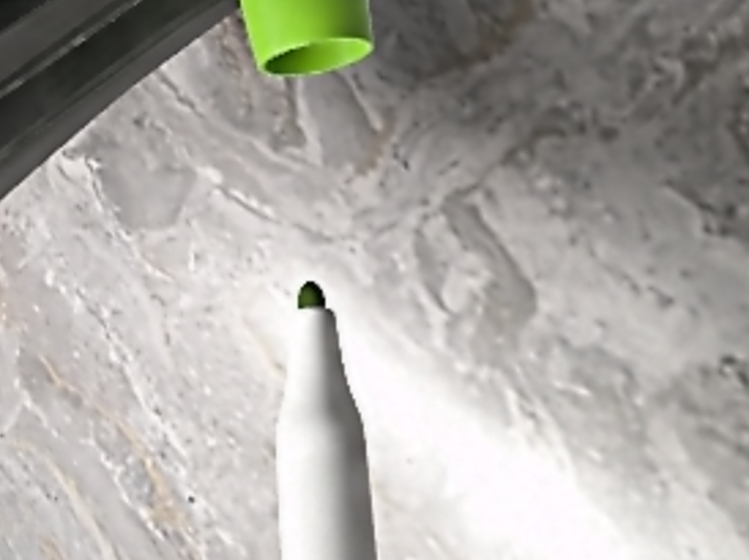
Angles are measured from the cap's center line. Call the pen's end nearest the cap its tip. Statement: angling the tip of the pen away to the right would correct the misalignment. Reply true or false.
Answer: false
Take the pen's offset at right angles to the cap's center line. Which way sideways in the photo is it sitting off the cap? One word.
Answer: left
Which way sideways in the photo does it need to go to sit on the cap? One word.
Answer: right
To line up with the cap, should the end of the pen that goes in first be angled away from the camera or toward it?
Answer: toward
